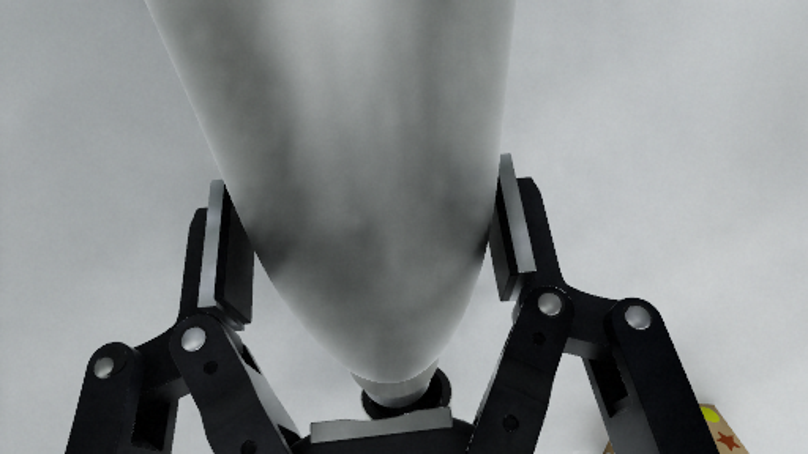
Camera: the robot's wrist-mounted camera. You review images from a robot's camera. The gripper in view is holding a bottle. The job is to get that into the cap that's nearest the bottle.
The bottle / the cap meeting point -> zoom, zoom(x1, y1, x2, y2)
zoom(180, 110, 520, 450)
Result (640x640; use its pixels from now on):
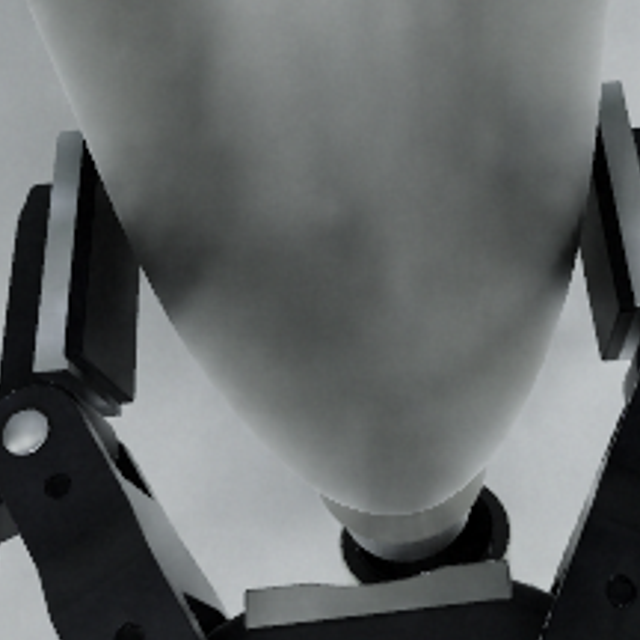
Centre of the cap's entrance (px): (424, 527)
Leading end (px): (405, 496)
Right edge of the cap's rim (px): (492, 517)
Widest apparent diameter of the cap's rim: 137 px
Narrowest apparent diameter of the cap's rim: 104 px
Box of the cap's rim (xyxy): [357, 477, 492, 582]
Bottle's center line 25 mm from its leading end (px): (398, 447)
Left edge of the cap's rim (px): (356, 536)
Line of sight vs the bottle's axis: 25.1°
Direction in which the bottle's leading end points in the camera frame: [0.05, 0.65, 0.76]
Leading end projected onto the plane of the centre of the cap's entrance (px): (408, 522)
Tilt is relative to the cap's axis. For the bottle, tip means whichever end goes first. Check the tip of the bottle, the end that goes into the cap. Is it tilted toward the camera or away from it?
Away from it
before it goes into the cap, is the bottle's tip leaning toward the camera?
no
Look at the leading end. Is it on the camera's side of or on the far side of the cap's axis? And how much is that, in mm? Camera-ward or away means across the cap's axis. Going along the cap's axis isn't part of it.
2.2 mm to the far side
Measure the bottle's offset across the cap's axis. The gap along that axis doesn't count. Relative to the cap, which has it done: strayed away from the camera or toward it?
away
